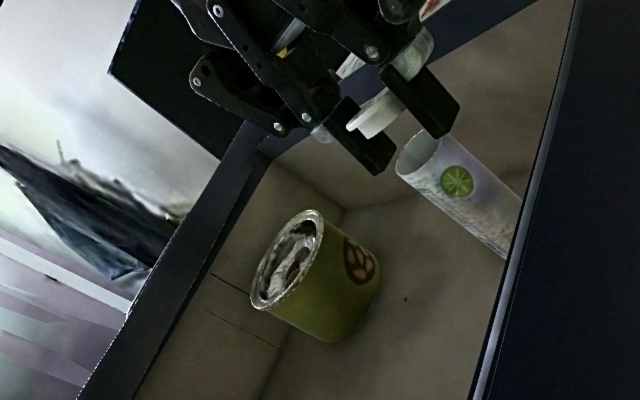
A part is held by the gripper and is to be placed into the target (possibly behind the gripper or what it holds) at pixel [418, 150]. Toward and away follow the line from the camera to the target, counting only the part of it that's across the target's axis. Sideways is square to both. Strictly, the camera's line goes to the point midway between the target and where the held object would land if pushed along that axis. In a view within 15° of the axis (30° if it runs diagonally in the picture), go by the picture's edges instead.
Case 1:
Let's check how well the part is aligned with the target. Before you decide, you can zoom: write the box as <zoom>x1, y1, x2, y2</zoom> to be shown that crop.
<zoom>330, 80, 490, 240</zoom>
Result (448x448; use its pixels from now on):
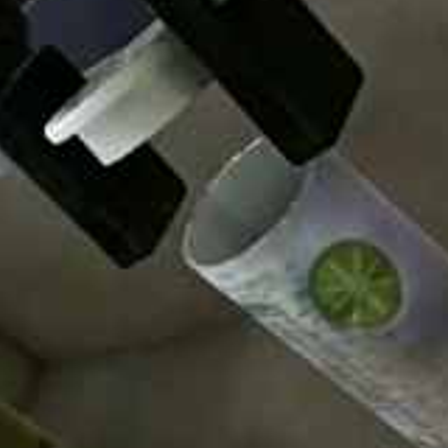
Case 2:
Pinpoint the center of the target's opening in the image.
(247, 197)
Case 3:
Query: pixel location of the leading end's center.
(168, 107)
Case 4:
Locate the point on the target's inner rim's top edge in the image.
(305, 132)
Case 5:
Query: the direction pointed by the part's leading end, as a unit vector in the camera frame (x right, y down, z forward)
[0.67, 0.73, 0.15]
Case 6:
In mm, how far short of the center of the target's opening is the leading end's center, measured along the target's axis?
21.4 mm
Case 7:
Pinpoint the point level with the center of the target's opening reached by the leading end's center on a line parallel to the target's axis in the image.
(259, 185)
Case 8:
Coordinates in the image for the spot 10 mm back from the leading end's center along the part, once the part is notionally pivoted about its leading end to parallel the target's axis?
(123, 69)
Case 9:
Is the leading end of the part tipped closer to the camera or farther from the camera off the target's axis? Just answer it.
closer
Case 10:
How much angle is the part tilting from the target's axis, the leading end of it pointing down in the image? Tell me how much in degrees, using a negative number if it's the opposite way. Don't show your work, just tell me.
+8.6
